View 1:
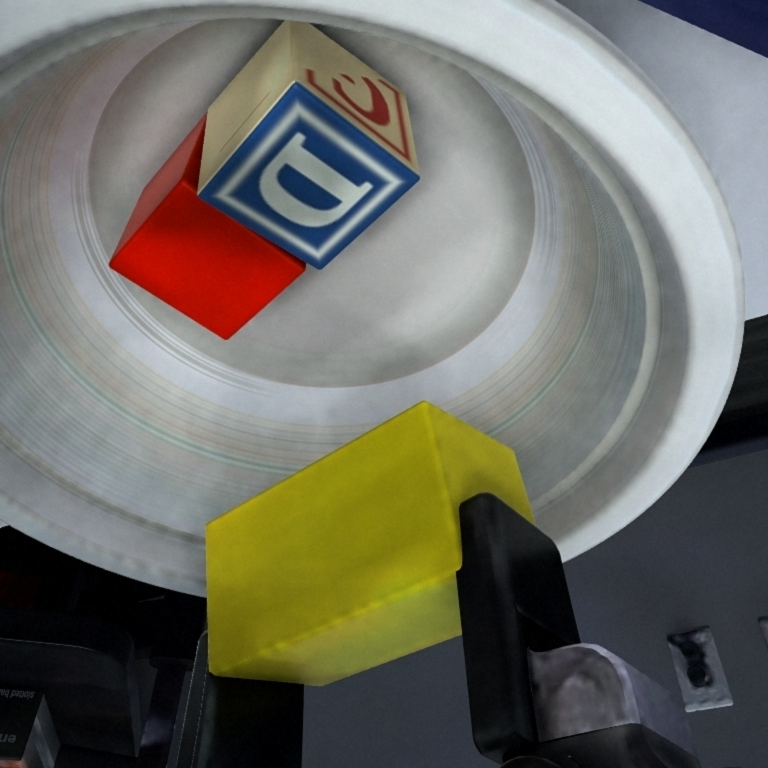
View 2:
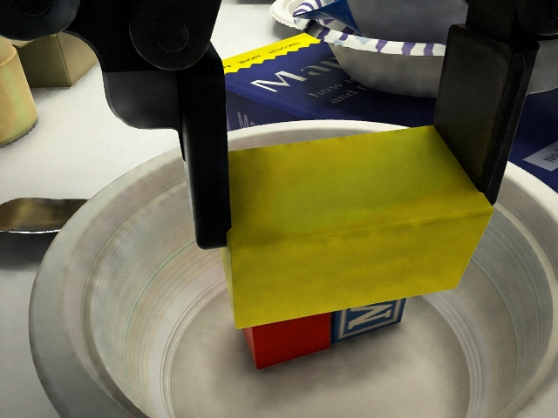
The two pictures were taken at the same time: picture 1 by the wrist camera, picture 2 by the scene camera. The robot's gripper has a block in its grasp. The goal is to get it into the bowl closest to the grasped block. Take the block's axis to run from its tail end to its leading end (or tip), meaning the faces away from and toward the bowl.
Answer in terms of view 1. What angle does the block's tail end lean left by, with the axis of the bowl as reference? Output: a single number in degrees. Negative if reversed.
-11.4
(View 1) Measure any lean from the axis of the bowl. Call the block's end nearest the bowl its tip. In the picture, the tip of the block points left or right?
left
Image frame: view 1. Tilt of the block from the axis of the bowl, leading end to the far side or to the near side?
Near side
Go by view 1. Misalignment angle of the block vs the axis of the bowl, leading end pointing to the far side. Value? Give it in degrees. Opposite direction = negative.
-8.3
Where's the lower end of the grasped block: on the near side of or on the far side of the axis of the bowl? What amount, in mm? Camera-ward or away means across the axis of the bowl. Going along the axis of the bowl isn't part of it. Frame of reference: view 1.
13.1 mm to the far side
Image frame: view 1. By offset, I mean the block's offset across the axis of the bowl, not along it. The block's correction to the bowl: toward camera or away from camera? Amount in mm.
Toward camera, 13.1 mm.
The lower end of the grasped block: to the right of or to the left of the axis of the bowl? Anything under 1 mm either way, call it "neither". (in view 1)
Right
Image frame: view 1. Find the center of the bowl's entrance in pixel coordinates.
[286, 410]
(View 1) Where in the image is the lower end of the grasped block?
[356, 486]
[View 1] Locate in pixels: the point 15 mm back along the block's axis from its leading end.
[367, 561]
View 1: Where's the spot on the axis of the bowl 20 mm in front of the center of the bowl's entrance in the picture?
[272, 502]
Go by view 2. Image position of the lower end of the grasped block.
[332, 261]
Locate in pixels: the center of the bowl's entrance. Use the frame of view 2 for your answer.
[312, 235]
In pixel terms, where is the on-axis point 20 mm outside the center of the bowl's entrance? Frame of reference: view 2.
[310, 176]
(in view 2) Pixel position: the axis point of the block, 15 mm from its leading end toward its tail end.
[339, 222]
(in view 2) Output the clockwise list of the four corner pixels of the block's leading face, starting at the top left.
[217, 235], [411, 204], [456, 289], [235, 331]
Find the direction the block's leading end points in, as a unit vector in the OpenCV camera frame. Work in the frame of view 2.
[-0.03, 0.67, 0.74]
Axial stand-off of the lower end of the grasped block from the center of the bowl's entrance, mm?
5.9 mm
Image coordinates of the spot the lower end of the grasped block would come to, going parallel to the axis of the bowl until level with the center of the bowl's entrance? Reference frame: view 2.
[332, 278]
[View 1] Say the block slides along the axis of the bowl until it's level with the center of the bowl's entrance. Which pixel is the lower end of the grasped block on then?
[357, 461]
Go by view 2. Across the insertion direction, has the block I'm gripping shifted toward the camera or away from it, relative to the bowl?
It has shifted toward the camera.
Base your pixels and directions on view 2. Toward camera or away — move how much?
18.7 mm away from the camera.
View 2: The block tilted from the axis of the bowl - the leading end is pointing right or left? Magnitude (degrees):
5.5° left
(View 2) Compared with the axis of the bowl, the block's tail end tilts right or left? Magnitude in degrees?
5.5° right
